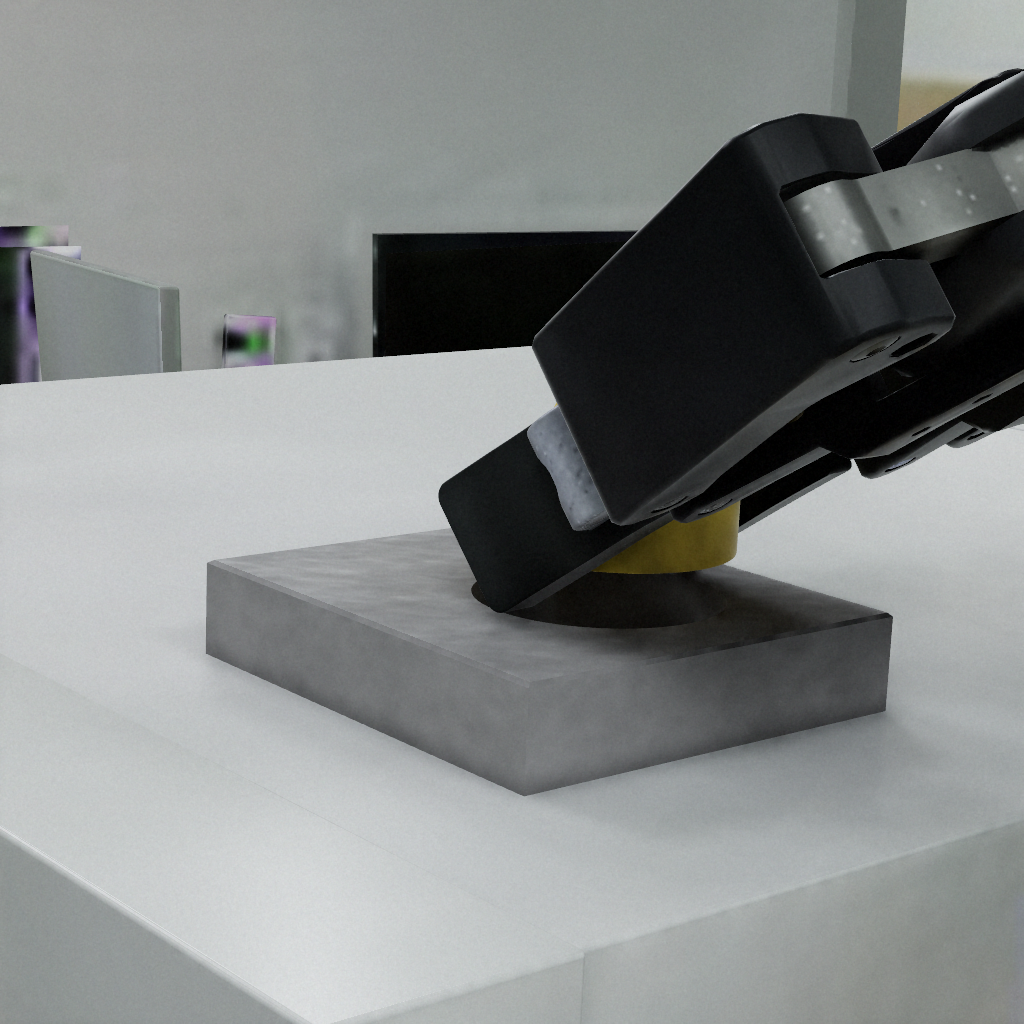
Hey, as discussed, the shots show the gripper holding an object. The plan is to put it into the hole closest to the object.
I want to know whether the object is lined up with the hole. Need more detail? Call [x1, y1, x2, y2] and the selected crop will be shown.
[250, 420, 720, 890]
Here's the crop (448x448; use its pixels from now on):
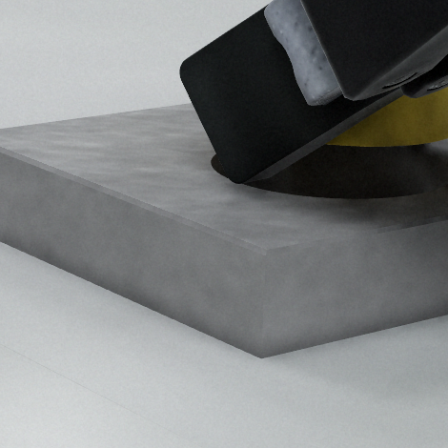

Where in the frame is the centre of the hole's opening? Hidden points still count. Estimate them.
(332, 166)

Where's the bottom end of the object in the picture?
(345, 119)

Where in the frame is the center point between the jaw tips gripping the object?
(295, 107)

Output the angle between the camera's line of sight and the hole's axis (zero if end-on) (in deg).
76°

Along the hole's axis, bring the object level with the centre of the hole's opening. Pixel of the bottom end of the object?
(343, 168)

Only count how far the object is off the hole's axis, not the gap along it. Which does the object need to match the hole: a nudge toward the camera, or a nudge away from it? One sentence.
It needs a nudge away from the camera.

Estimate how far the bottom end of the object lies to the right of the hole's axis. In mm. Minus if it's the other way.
2

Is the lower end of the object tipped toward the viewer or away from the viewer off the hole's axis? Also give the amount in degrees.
Toward, 1°

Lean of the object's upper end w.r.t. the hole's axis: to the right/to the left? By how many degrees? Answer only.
0°
